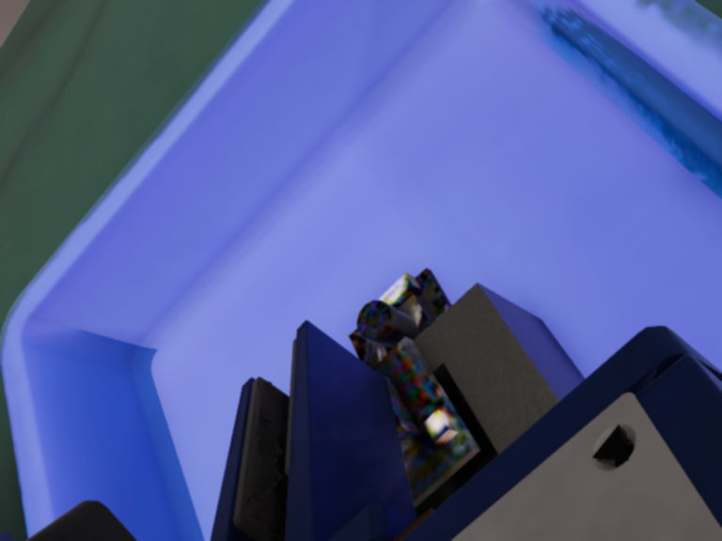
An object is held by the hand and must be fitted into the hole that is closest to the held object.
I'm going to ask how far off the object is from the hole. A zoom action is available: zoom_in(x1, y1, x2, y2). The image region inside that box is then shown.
zoom_in(250, 181, 610, 541)
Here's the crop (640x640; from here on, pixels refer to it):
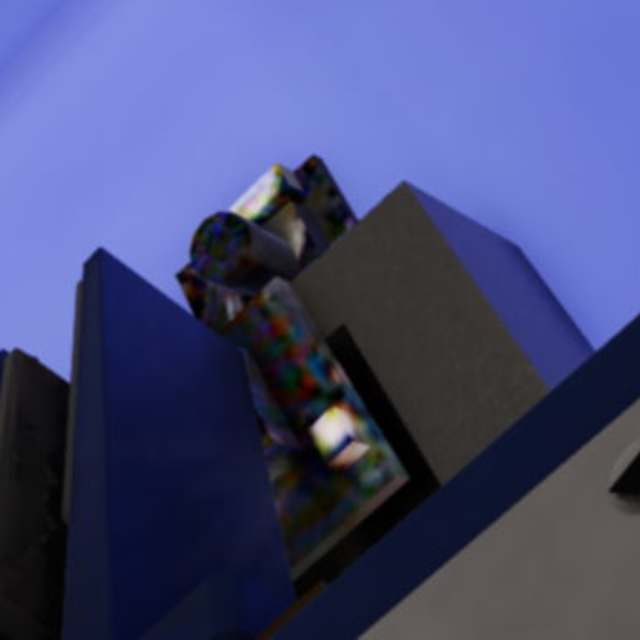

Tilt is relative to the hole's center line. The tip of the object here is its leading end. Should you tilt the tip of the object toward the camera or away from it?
away

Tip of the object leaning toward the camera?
Yes

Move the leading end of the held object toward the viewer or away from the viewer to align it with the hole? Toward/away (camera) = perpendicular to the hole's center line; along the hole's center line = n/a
toward

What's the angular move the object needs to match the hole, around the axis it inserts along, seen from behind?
2 degrees clockwise

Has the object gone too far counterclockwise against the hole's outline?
Yes
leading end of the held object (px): (255, 456)
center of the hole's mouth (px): (304, 519)
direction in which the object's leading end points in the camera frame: [0.63, 0.33, 0.70]
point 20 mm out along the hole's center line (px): (220, 503)
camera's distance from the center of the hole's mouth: 20.5 cm
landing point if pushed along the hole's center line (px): (261, 457)
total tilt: 2°
